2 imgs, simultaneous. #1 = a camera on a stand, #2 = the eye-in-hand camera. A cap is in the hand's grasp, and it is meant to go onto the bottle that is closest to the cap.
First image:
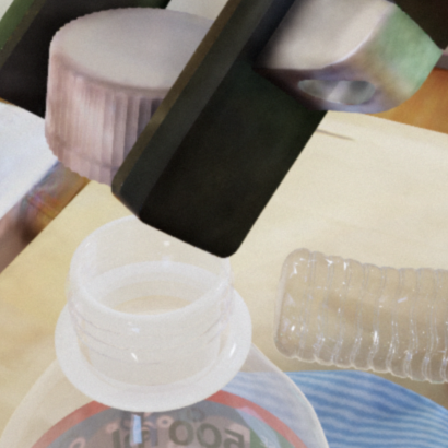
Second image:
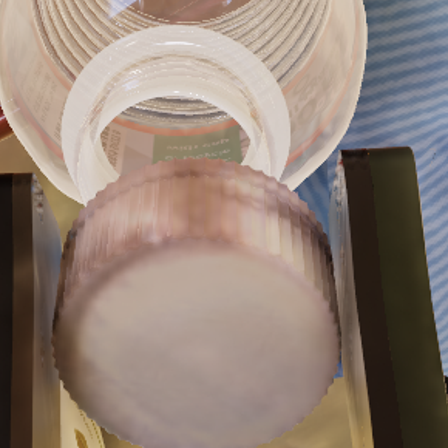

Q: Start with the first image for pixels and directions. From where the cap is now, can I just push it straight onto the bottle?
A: Not yet. Tilt the cap's tail end 7 degrees to the left and 4 degrees toward the viewer, pivoting on its leading end. Shift the cap 1.1 mm to the left and 3.8 mm toward the viewer. Then push it straight on.
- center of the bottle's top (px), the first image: (149, 263)
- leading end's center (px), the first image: (147, 136)
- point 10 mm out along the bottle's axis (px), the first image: (145, 212)
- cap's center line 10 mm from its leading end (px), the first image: (152, 76)
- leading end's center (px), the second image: (195, 271)
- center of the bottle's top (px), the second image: (173, 176)
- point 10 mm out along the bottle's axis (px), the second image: (172, 207)
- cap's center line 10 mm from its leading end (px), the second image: (195, 326)
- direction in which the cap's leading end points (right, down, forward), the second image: [0.06, -0.53, 0.85]
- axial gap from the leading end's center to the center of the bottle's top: 21.3 mm
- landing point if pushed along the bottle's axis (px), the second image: (195, 196)
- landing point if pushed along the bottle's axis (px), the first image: (155, 246)
